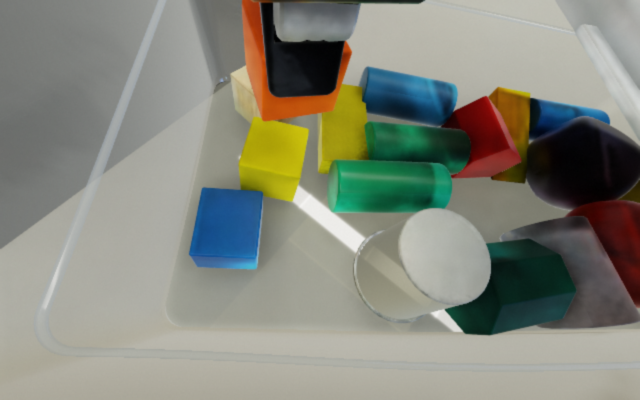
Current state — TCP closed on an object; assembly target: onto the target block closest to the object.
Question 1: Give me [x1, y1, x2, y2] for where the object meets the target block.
[200, 30, 360, 190]
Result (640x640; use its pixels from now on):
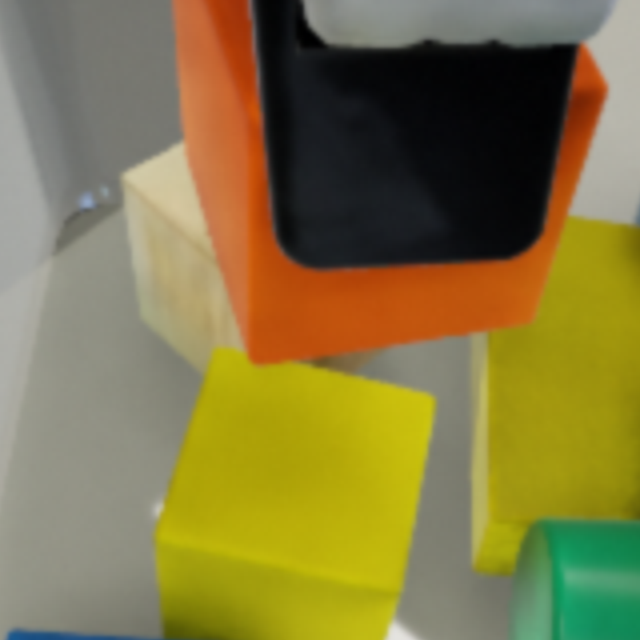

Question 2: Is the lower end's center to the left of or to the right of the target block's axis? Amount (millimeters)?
4 mm right

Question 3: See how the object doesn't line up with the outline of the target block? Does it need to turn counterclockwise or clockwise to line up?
clockwise

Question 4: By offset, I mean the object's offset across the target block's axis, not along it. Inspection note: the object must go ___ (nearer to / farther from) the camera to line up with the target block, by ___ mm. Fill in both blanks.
Nearer to, 8 mm

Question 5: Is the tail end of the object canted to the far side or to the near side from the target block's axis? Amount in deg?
0°

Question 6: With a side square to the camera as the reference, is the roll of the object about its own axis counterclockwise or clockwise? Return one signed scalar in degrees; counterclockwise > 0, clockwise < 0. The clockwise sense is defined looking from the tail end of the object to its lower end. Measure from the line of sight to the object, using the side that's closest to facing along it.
21

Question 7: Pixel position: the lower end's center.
(357, 243)

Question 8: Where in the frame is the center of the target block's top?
(303, 459)

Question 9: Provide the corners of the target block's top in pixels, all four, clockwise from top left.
(212, 338), (439, 390), (401, 589), (149, 537)

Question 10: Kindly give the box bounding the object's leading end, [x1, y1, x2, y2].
[179, 132, 537, 373]

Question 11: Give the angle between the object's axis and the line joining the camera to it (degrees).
46

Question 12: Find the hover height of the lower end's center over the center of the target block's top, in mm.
28

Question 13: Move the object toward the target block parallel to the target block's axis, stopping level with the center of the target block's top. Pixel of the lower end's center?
(340, 410)

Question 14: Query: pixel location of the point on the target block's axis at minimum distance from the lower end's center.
(312, 296)

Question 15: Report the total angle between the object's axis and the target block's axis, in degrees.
0
